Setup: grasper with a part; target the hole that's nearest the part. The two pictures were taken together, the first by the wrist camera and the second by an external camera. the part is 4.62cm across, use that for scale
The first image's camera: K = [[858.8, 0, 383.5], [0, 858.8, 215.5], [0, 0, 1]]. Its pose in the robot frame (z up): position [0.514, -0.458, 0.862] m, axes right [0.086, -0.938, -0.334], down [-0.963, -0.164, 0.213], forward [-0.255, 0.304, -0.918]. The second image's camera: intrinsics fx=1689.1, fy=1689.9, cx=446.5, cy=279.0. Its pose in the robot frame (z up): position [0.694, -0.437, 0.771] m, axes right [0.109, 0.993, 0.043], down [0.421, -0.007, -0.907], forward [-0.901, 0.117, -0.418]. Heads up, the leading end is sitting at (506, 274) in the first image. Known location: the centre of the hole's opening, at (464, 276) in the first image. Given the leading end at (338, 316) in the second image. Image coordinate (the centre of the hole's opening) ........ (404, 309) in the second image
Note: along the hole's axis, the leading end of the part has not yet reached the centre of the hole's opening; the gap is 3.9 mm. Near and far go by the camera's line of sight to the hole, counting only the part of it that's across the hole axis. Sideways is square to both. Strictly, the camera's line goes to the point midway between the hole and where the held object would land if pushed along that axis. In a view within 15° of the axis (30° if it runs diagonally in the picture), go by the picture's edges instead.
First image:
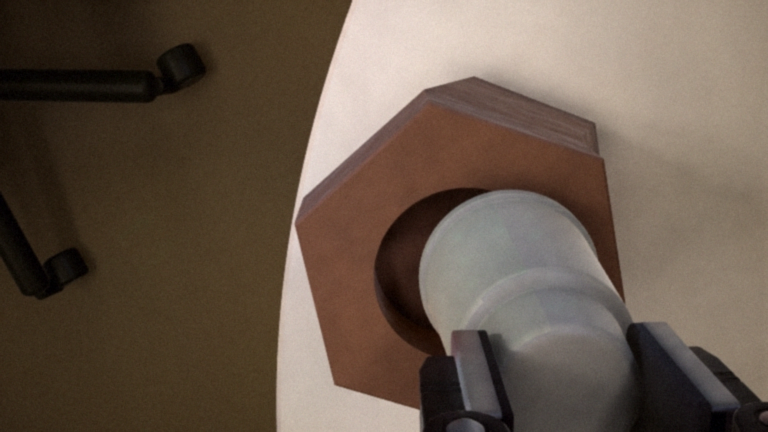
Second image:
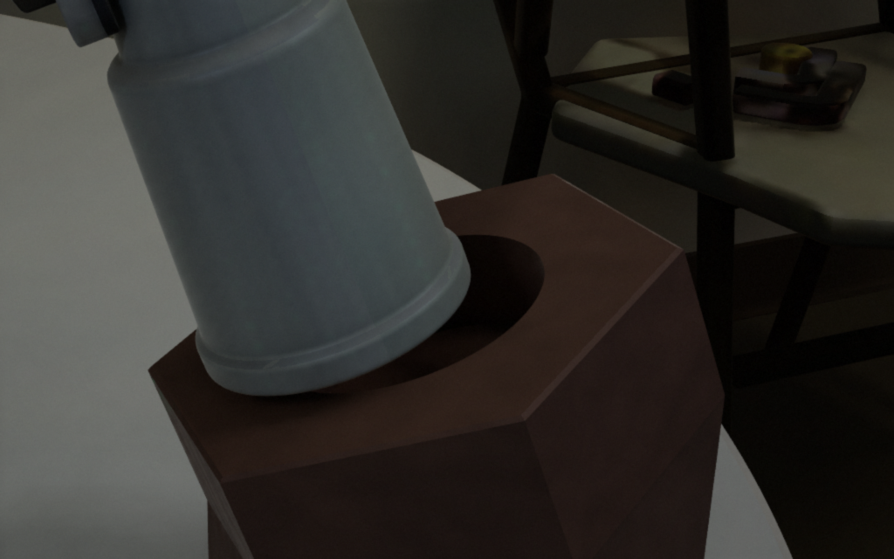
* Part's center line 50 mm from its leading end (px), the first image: (544, 353)
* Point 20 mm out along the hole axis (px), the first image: (473, 303)
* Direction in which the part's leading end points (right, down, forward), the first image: [-0.02, -0.26, 0.97]
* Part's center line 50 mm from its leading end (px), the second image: (226, 40)
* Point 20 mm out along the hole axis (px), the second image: (365, 204)
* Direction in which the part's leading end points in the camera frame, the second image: [0.31, 0.85, 0.43]
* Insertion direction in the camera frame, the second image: [0.30, 0.85, 0.43]
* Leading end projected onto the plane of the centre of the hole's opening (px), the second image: (345, 336)
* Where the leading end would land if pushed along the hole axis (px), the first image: (504, 270)
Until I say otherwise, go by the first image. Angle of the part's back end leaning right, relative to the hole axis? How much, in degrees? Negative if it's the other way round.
0
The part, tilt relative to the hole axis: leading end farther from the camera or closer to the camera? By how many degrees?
0°
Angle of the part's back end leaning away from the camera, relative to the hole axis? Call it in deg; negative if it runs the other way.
0
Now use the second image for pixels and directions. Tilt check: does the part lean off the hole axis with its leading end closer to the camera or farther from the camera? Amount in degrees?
0°
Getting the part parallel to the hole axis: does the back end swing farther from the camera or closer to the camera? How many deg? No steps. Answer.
0°
